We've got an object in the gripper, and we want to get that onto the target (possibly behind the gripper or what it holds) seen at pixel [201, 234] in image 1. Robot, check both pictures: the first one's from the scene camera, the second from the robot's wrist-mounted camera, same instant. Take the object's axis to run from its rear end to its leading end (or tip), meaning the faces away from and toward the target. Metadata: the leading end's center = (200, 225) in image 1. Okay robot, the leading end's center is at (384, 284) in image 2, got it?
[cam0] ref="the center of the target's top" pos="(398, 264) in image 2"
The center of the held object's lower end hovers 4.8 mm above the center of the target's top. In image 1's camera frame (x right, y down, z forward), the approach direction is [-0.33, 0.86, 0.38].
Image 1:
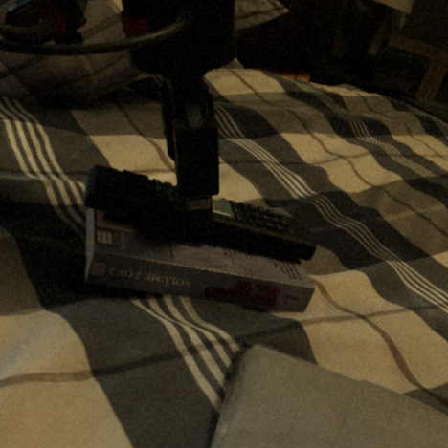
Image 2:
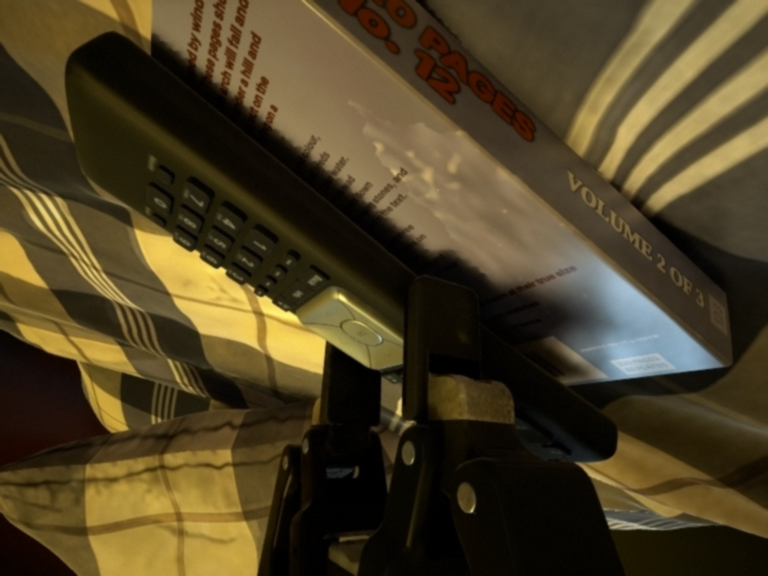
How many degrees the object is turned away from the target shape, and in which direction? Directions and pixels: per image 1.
2° clockwise
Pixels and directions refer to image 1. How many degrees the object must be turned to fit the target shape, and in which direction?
2° counterclockwise
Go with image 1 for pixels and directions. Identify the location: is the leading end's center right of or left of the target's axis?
left
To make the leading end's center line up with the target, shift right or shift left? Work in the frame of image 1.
right
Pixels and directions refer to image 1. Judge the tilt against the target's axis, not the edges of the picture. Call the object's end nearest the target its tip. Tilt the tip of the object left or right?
Right
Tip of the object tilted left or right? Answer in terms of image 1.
Left
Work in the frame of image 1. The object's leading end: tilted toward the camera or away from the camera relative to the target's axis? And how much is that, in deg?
0°
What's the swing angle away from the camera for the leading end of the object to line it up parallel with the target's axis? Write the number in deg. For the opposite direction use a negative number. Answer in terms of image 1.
0
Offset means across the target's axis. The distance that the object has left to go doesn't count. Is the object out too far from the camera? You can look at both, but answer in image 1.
Yes
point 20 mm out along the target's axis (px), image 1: (209, 213)
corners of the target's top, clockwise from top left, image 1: (92, 184), (279, 223), (316, 288), (93, 251)
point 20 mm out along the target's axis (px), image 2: (376, 314)
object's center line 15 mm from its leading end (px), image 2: (367, 320)
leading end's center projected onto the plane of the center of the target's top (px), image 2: (389, 273)
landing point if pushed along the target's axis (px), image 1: (198, 230)
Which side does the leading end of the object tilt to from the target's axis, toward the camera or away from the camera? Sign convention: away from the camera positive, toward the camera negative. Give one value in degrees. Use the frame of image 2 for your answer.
1
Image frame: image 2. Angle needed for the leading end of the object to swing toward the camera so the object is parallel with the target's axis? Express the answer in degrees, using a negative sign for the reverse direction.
1
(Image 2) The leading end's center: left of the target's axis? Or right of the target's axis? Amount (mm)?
1 mm left
